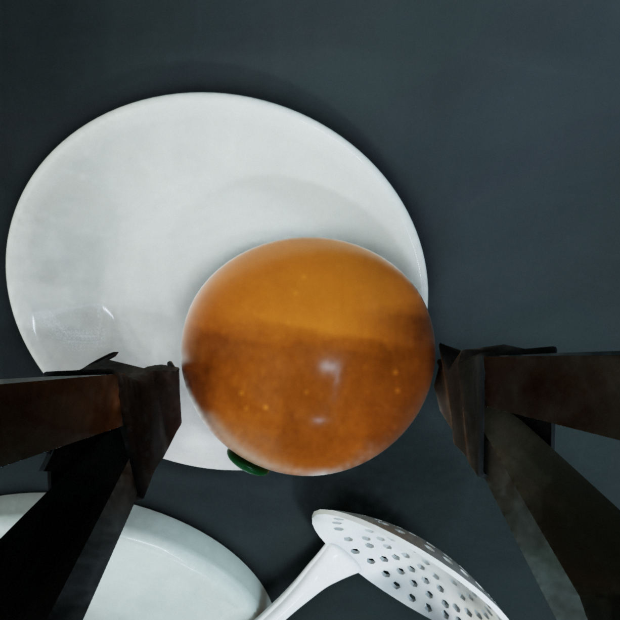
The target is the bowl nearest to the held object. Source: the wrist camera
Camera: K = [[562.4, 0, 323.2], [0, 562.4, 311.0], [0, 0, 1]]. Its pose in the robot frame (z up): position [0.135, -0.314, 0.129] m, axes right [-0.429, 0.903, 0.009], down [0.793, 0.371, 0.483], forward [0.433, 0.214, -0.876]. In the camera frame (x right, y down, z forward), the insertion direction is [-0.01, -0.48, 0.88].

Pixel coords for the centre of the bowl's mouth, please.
[220, 311]
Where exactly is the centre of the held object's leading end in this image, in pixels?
[308, 353]
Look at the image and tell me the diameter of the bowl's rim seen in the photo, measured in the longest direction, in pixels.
390 px
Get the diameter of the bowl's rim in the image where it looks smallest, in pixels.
329 px
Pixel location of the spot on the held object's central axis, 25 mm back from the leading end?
[309, 423]
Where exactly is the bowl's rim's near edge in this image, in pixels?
[243, 117]
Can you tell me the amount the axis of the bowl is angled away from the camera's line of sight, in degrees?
30°
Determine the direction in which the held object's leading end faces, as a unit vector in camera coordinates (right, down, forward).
[-0.03, -0.48, 0.88]
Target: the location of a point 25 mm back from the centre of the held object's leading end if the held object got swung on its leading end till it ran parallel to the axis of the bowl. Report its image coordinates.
[307, 424]
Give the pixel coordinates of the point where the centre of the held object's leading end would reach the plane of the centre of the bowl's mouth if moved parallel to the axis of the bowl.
[309, 333]
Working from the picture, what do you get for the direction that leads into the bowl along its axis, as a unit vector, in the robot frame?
[0.00, 0.00, -1.00]
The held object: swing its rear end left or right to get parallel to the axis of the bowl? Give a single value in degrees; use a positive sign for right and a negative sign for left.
-1
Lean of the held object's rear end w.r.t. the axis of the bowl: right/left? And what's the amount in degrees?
Right, 1°
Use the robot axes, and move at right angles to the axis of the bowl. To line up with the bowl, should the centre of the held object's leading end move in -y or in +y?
-y
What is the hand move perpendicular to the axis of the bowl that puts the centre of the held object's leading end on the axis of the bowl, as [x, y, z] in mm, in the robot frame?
[3.3, -21.8, 0.0]
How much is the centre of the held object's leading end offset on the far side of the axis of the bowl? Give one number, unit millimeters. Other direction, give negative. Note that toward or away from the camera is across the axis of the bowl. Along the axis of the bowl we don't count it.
2.3
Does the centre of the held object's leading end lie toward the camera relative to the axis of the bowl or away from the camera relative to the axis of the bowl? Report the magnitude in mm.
Away, 2.3 mm
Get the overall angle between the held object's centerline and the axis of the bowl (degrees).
1°
